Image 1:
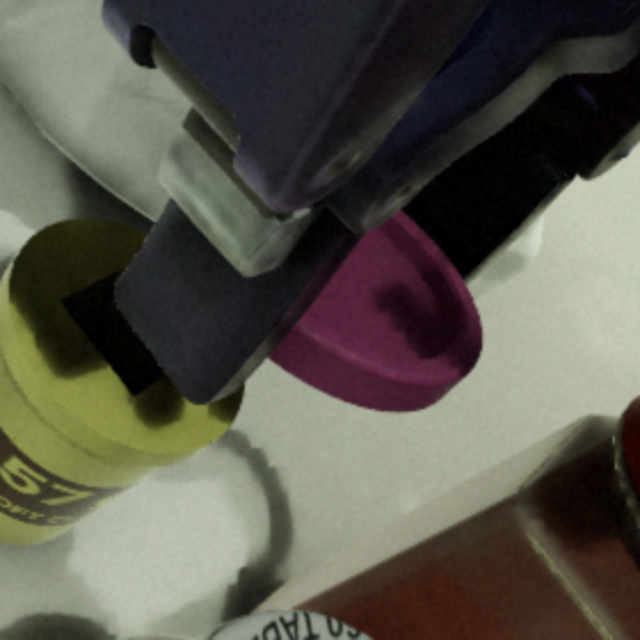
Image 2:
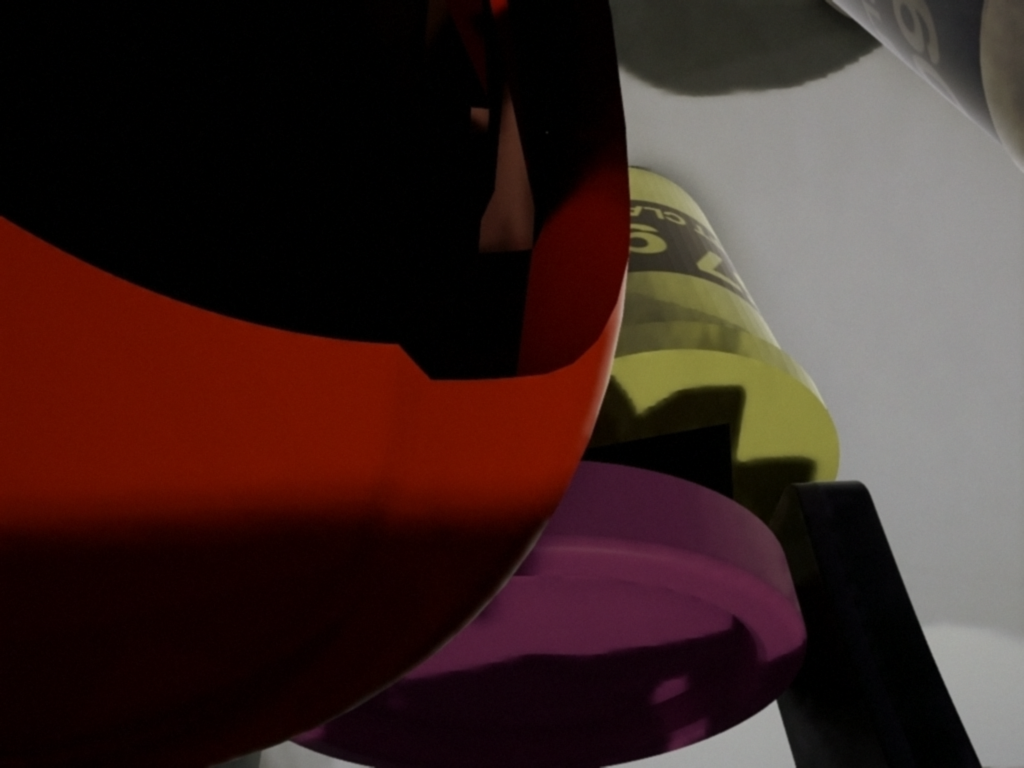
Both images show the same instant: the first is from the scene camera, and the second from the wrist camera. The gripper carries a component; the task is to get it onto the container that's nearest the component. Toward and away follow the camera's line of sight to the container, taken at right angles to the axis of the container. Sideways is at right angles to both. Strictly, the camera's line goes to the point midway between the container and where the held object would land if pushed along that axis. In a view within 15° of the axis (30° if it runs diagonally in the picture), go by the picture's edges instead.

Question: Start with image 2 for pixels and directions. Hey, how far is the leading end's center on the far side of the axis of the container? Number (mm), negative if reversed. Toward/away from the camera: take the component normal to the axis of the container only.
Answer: -12.7

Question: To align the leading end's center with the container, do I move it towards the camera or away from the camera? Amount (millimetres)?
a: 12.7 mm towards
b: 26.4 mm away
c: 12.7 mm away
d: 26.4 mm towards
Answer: c

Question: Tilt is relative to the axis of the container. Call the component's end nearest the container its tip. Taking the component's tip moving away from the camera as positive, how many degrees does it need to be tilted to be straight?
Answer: 7.8°

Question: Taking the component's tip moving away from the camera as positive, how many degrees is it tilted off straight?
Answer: -7.8°

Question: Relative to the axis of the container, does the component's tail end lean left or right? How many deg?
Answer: 1.6° left

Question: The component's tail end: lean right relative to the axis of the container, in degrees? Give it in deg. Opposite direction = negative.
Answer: -1.6
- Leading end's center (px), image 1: [318, 279]
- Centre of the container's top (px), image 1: [132, 326]
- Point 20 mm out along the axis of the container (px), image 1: [198, 257]
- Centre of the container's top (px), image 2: [652, 492]
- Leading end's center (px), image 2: [517, 615]
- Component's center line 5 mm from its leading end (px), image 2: [519, 666]
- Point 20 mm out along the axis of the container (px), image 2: [685, 634]
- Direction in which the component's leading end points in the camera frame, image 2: [-0.05, -0.76, 0.65]
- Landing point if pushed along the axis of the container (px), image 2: [505, 441]
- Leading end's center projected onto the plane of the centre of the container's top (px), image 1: [233, 353]

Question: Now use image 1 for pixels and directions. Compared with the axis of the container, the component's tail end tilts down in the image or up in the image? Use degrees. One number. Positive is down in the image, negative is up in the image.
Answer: -7.4

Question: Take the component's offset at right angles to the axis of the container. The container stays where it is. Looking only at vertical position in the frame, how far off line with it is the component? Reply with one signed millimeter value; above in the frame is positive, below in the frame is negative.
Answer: -15.2 mm

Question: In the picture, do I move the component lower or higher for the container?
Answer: Move it higher in the picture.
